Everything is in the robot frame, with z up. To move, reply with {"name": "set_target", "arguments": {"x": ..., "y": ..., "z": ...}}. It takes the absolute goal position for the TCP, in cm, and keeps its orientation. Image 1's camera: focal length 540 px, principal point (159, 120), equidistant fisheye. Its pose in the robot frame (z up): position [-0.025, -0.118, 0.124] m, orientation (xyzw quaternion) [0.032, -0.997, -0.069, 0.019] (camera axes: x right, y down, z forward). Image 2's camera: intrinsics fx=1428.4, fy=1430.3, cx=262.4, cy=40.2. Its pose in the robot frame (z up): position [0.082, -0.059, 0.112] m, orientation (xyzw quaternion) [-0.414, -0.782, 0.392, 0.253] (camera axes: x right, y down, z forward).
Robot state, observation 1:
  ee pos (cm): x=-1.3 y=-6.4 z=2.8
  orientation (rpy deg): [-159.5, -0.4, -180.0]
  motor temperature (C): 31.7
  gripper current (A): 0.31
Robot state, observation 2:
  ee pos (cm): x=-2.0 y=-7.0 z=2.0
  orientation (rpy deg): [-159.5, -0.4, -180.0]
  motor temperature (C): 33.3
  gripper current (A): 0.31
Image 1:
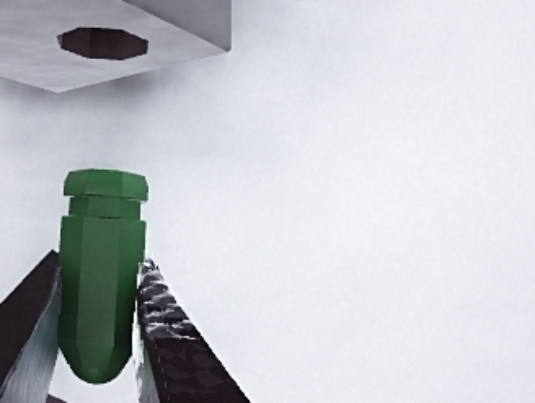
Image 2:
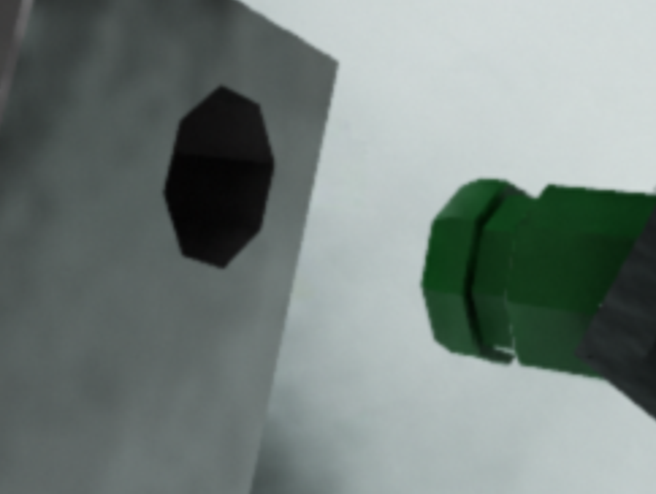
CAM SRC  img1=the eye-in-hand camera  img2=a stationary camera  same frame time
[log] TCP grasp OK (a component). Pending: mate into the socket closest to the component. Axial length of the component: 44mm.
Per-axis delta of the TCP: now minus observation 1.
x=-0.7 y=-0.6 z=-0.8
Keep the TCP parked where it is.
{"name": "set_target", "arguments": {"x": -2.0, "y": -7.0, "z": 2.0}}
